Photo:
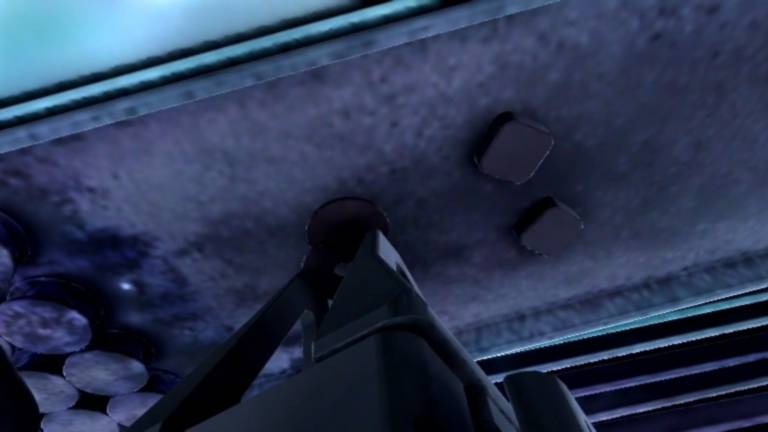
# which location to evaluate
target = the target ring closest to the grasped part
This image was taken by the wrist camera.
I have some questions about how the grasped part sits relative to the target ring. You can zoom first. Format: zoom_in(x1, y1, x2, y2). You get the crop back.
zoom_in(290, 150, 450, 310)
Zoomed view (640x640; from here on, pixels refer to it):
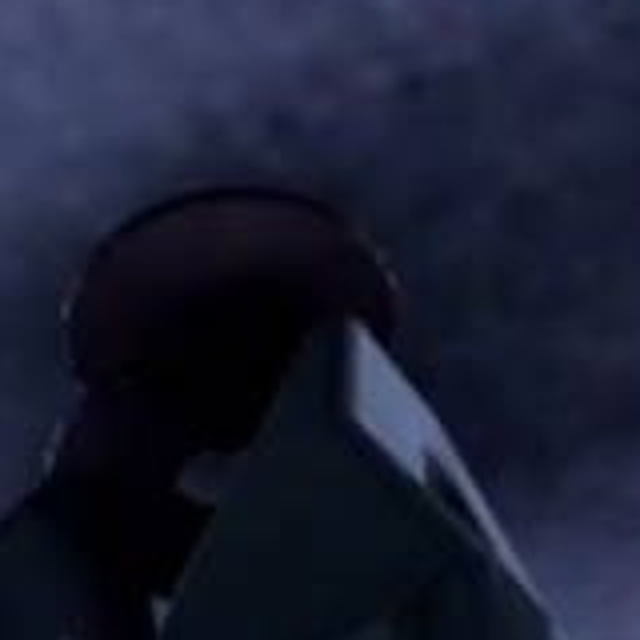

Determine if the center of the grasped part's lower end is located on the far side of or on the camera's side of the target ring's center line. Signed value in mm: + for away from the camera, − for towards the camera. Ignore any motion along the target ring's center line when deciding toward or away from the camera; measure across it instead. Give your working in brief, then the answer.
Leading end at [223, 468], target ring at [233, 336]
Gap along the axis ≈ 11.2 mm
Pushed straight on, it lands at [214, 381]
Its miss has a component of 42.4 px away from the camera
Scale that way ≈ 8.57 px/mm
Offset = 42.4 / 8.57 = 4.9 mm
Final answer: 4.9

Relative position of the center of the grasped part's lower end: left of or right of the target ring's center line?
Left

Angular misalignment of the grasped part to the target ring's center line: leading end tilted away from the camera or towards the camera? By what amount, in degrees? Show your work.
If it were straight, the grasped part would be seen about 44° from end-on
It's seen about 44° from end-on
Its tail end leans 44 - 44 = 0°
Final answer: 0°

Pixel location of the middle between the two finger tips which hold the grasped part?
[226, 454]

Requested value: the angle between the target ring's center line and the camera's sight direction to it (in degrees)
40°

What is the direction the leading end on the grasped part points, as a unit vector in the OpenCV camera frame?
[-0.13, -0.61, 0.78]

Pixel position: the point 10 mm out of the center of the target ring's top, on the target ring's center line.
[243, 412]

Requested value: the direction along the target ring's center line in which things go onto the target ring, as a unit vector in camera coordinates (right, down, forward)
[-0.14, -0.61, 0.78]
